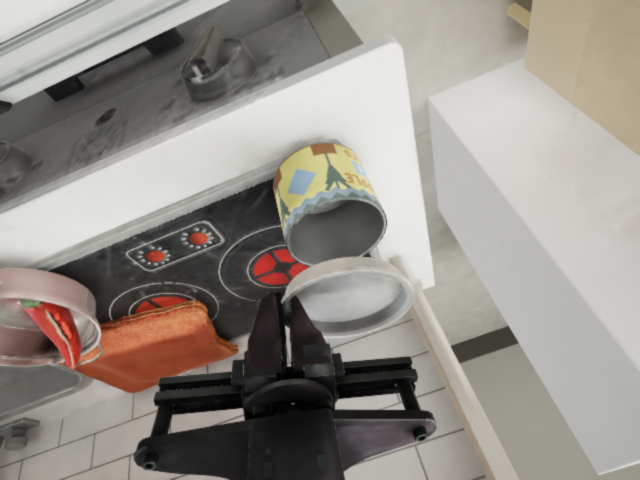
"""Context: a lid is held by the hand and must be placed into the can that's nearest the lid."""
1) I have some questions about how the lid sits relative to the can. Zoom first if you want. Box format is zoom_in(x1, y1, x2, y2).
zoom_in(220, 120, 470, 370)
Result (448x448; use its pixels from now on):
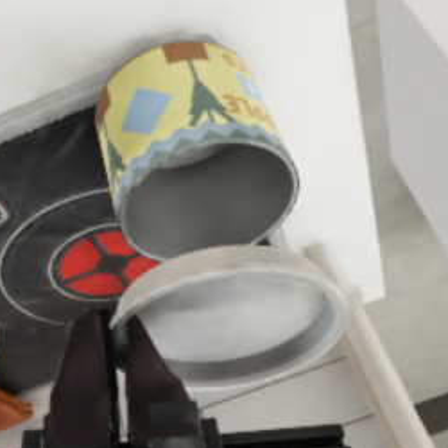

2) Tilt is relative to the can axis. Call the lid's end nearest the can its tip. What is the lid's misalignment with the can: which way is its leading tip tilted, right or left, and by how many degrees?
Right, 7 degrees

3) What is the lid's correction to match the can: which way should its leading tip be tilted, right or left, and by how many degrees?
Left, 7 degrees

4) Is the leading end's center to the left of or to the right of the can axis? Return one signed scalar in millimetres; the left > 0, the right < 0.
5.8

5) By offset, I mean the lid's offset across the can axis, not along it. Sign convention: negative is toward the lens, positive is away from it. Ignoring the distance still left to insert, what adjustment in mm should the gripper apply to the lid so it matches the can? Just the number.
17.6

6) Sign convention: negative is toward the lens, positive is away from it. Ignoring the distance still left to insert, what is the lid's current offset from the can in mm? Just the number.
-17.6
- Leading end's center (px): x=222, y=306
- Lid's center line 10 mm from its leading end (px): x=228, y=339
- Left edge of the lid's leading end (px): x=121, y=328
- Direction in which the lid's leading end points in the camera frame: [-0.11, -0.78, 0.62]
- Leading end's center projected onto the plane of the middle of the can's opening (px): x=182, y=180
